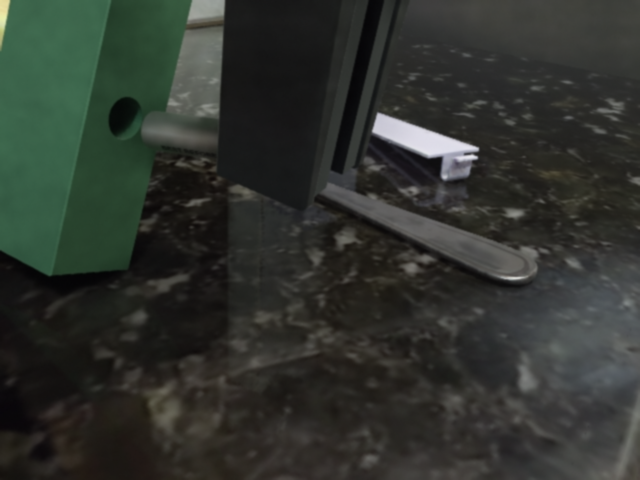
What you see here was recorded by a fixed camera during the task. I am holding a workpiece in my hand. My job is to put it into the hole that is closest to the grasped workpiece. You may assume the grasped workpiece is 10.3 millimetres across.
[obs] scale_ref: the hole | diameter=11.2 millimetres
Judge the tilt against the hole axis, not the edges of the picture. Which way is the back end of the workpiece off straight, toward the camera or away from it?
Away from the camera, by 5°.
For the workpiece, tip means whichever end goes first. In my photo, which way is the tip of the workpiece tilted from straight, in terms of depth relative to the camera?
Toward the camera
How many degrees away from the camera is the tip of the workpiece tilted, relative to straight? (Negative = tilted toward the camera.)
-5°
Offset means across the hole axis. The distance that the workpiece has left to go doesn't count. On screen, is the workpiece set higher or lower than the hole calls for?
lower
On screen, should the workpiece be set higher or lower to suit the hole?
higher
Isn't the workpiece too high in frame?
No
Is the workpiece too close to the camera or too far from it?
Too far
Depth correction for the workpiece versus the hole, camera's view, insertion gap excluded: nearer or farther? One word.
nearer
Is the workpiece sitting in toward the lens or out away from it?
out
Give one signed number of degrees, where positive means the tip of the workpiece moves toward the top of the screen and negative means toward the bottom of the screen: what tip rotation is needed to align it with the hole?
8
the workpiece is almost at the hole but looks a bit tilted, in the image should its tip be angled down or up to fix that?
its tip should be angled up.
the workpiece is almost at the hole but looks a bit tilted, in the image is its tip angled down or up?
its tip is angled down.
